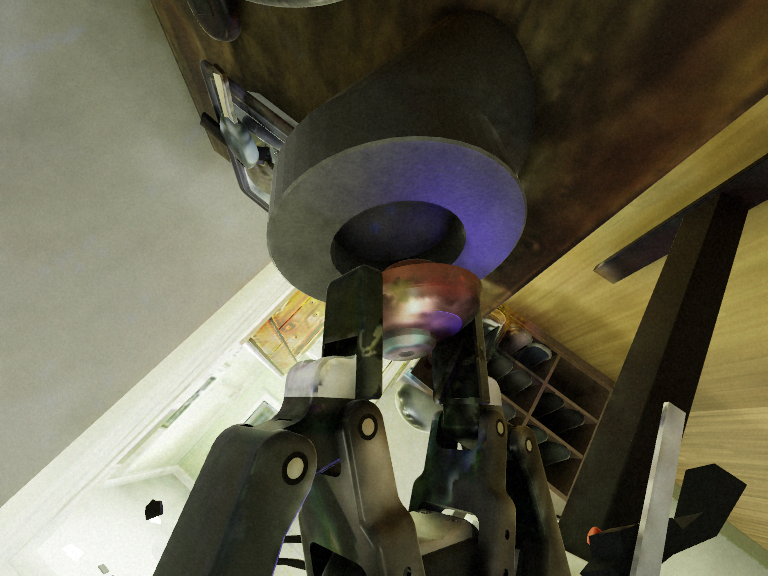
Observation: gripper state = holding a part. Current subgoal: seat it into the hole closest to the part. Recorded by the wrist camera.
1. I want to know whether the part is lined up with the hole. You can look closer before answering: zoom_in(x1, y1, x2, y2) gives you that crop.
zoom_in(280, 80, 570, 370)
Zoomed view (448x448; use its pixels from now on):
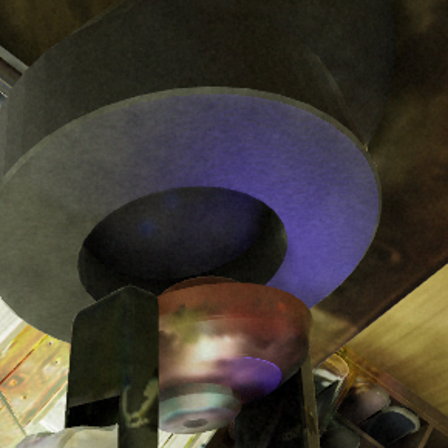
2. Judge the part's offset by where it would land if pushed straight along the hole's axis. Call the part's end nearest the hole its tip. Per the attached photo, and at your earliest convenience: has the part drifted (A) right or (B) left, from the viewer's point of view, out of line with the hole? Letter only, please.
A
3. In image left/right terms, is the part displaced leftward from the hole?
No
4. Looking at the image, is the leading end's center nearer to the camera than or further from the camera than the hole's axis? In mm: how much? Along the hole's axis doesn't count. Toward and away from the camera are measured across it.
3 mm further
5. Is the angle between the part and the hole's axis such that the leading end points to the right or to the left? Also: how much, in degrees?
1° right
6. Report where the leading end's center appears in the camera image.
(201, 302)
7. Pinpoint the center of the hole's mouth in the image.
(183, 264)
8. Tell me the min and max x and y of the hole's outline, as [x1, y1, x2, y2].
[78, 187, 287, 320]
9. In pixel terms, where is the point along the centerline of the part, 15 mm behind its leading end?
(210, 357)
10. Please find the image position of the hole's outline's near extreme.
(168, 189)
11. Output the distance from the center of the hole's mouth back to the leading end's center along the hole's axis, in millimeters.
10
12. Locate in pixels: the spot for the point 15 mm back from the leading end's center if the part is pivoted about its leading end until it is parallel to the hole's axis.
(211, 356)
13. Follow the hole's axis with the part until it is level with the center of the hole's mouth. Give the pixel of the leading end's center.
(195, 269)
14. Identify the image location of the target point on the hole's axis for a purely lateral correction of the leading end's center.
(188, 298)
